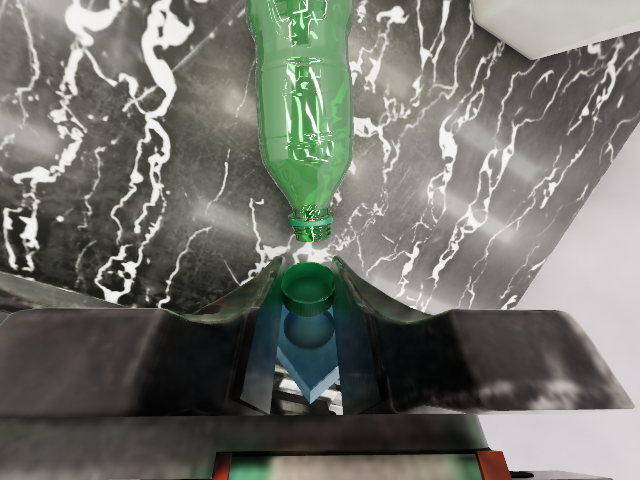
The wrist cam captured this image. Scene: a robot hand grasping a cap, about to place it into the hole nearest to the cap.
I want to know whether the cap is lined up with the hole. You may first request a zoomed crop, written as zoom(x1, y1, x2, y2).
zoom(240, 250, 400, 410)
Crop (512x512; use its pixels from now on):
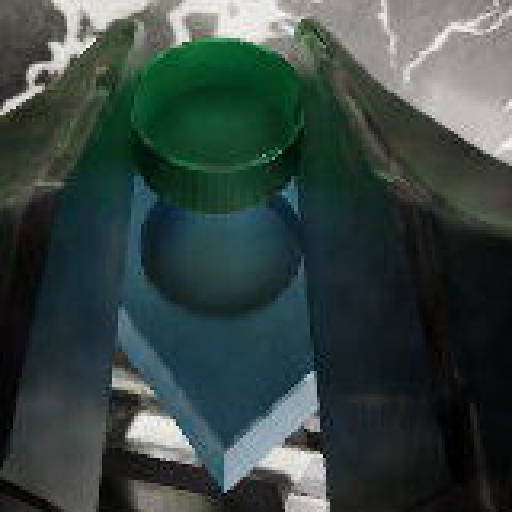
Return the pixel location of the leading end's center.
(218, 147)
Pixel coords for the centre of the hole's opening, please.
(221, 238)
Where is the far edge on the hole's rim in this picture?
(221, 172)
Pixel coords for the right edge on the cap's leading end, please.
(301, 146)
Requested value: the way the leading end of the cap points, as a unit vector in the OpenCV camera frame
[-0.04, 0.78, 0.63]
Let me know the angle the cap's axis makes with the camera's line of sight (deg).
38
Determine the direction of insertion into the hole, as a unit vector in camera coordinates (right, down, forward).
[-0.03, 0.79, 0.61]
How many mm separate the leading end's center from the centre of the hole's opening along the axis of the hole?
35.0 mm
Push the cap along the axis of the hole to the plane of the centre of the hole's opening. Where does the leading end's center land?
(218, 261)
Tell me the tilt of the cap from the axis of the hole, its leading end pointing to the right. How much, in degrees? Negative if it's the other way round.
-1
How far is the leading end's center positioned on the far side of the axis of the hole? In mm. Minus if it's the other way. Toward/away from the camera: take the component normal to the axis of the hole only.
-5.2
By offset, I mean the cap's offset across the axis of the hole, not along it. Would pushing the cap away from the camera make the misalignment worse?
No
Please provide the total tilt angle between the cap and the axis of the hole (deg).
2
